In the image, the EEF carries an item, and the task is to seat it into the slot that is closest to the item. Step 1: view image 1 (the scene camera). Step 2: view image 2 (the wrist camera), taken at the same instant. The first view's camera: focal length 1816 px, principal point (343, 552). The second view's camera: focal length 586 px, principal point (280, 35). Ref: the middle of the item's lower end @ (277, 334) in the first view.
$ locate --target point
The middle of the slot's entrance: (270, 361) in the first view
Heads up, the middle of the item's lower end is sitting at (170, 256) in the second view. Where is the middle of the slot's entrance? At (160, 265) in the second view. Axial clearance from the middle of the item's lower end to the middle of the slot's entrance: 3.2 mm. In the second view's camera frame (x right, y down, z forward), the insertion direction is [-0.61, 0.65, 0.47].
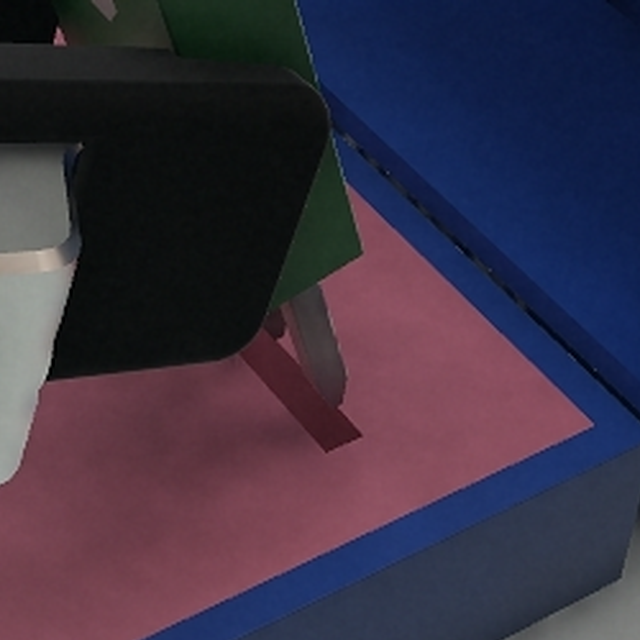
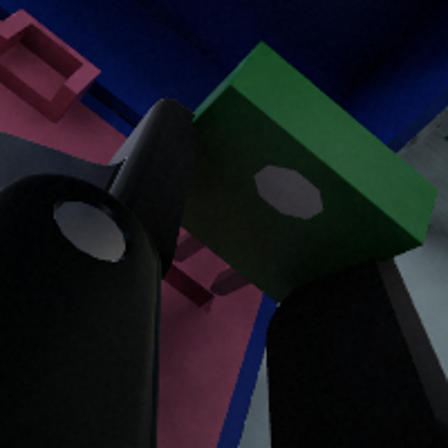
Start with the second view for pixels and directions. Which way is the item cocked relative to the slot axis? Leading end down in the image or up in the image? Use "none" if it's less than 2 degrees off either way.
Up
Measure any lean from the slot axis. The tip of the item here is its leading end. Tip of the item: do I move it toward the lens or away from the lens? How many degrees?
Toward the lens, 15°
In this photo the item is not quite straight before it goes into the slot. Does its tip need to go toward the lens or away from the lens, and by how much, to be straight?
Toward the lens, 15°
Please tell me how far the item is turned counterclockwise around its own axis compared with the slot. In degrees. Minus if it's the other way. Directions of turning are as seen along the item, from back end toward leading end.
-2
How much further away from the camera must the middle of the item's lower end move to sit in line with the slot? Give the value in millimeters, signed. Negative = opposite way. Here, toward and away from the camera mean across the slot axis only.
-0.6
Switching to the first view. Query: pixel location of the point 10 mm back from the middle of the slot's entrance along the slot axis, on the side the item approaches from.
(271, 277)
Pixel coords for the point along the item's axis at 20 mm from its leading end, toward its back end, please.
(222, 179)
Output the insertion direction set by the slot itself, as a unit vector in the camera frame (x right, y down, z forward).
[-0.04, 0.65, 0.76]
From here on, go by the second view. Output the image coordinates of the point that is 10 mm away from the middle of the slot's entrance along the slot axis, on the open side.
(188, 239)
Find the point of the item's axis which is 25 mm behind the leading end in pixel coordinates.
(232, 214)
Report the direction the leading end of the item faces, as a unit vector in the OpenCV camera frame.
[-0.51, 0.52, 0.69]
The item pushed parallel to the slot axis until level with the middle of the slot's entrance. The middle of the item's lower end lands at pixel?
(162, 264)
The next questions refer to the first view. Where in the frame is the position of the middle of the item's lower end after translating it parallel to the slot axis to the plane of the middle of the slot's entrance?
(276, 360)
